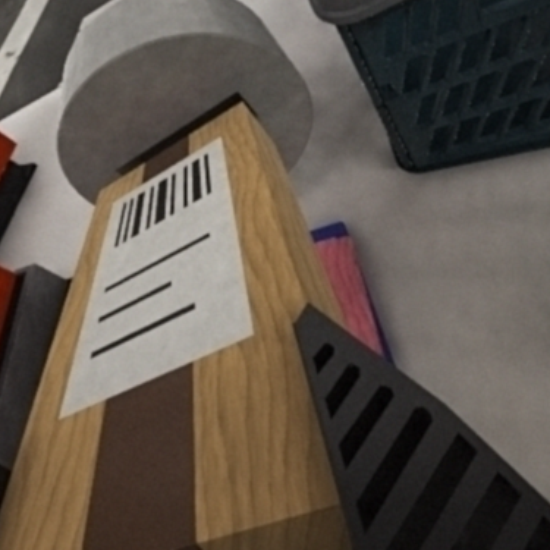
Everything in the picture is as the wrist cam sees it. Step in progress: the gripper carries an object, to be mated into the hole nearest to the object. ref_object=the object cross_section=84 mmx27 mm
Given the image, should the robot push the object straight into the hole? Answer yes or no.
No. Tilt the object's tail end 7 degrees to the right and 16 degrees away from the viewer, pivoting on its leading end. Shift the object 4.6 mm to the right and 19.1 mm away from the viewer. Then push it straight in.
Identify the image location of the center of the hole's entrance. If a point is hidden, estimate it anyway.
(187,146)
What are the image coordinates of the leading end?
(183,168)
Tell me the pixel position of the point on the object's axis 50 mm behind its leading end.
(183,245)
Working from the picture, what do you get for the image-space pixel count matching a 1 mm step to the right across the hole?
1.8
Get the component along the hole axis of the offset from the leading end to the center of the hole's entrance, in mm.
32.7 mm
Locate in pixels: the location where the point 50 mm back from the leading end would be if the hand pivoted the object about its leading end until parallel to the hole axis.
(206,266)
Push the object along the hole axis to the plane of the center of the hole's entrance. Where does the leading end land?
(173,123)
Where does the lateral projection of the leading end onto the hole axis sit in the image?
(198,191)
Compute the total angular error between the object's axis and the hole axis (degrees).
18 degrees
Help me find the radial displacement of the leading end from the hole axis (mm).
19.6 mm
